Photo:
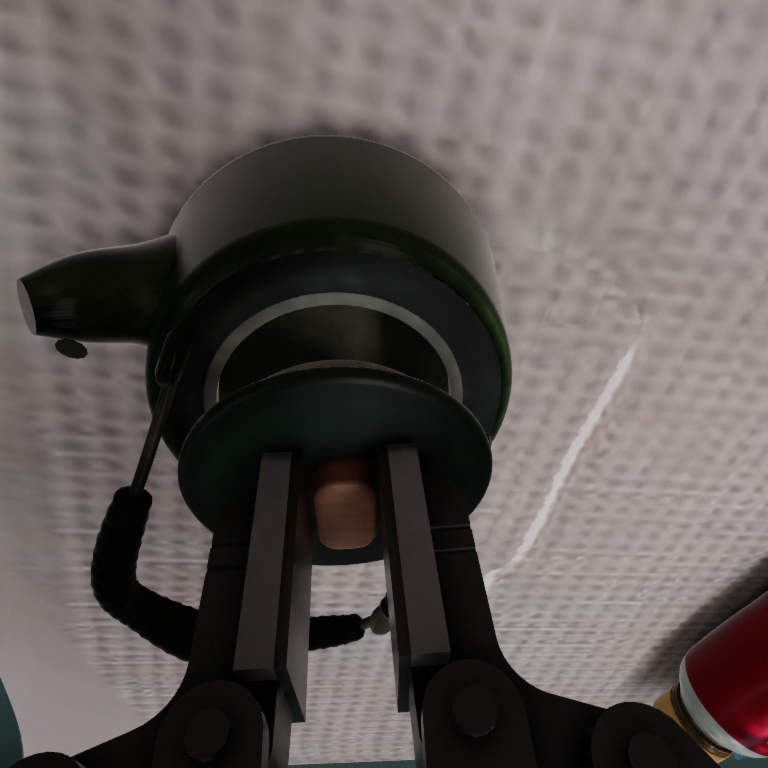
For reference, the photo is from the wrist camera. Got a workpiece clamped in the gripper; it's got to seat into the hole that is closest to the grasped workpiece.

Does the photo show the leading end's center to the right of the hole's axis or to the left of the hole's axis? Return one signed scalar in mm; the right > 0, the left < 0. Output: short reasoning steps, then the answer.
Leading end at [338, 439], hole at [336, 410]
Gap along the axis ≈ 10.5 mm
Pushed straight in, it lands at [337, 409]
Its miss has a component of 0.8 px to the right
Scale that way ≈ 4.34 px/mm
Offset = 0.8 / 4.34 = 0.2 mm
=> +0.2
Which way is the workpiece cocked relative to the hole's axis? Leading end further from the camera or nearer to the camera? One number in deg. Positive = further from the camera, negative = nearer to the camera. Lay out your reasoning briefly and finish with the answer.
If it were straight, the workpiece would be seen about 41° from end-on
It's seen about 49° from end-on
Its rear end leans 49 - 41 = 8° further from the camera, so its leading end points nearer to the camera
=> -8
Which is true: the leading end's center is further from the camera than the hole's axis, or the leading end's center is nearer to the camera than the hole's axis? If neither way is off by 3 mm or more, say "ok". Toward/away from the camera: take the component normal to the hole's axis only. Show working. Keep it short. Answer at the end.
Leading end at [338, 439], hole at [336, 410]
Gap along the axis ≈ 10.5 mm
Pushed straight in, it lands at [337, 409]
Its miss has a component of 0.8 px nearer to the camera
Scale that way ≈ 3.42 px/mm
Offset = 0.8 / 3.42 = 0.2 mm
=> ok
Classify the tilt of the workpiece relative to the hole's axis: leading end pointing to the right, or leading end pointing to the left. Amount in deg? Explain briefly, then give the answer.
Leading end at [338, 439]
20 mm back along its center line: [339, 519]
If it were straight, that would be at [340, 509]
The difference has a component of 1.2 px to the left
At about 5.34 px/mm, that's 1.2 / 5.34 = 0.2 mm
Its rear end leans asin(0.2 / 20) = 1° that way, so its leading end points to the right
=> right, 1 degree
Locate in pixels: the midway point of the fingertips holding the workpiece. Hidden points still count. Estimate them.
[344, 510]
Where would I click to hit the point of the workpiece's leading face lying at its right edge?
[446, 435]
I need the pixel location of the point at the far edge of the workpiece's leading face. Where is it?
[340, 502]
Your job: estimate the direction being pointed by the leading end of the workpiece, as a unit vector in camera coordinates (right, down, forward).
[-0.08, -0.69, 0.72]
